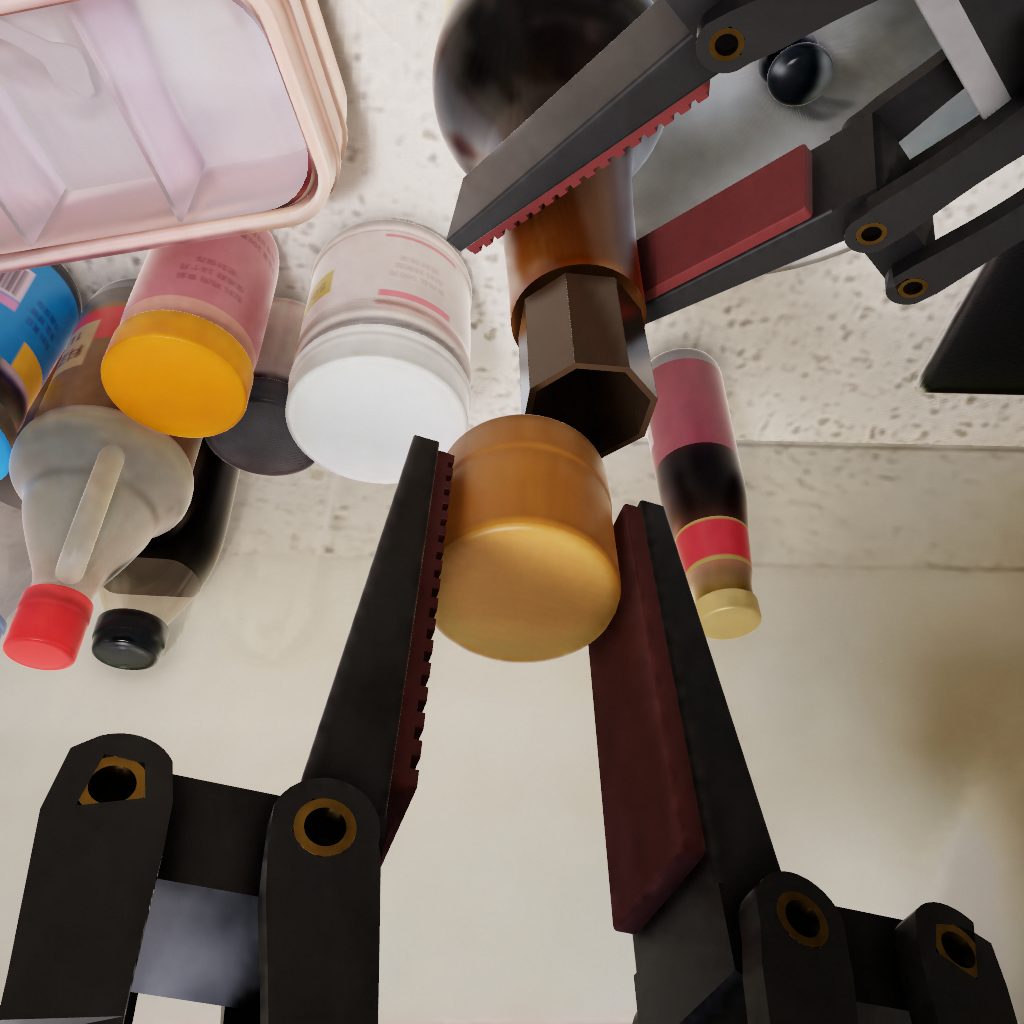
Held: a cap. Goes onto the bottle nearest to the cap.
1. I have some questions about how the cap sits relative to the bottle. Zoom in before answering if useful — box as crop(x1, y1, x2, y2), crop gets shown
crop(210, 280, 730, 800)
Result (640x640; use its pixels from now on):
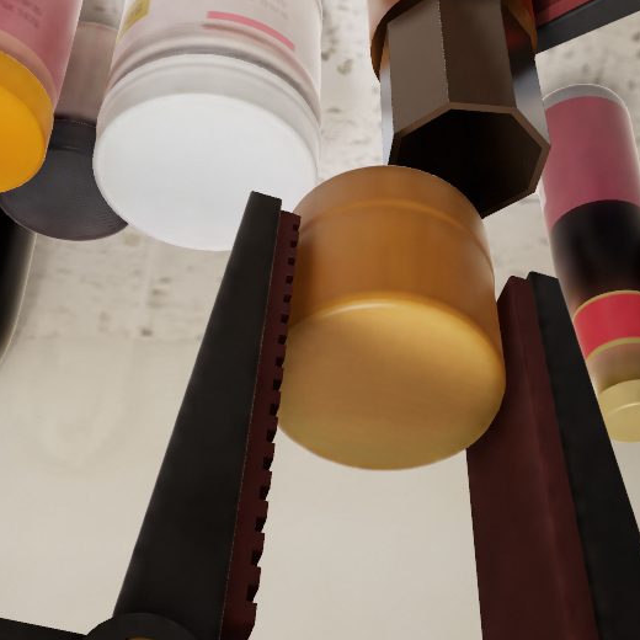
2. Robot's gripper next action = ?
Tilt the cap's tail end 13° further from the camera, pivoting on its leading end. Move the cap 14 mm to the right and 2 mm nearer to the camera. Then slide it straight on.
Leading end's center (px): (385, 251)
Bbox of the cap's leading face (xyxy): [282, 163, 488, 328]
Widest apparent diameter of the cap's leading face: 206 px
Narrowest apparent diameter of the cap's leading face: 164 px
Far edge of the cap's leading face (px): (392, 328)
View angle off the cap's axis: 37°
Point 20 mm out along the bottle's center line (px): (475, 256)
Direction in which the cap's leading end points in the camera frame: [0.02, -0.63, 0.78]
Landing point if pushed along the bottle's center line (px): (382, 178)
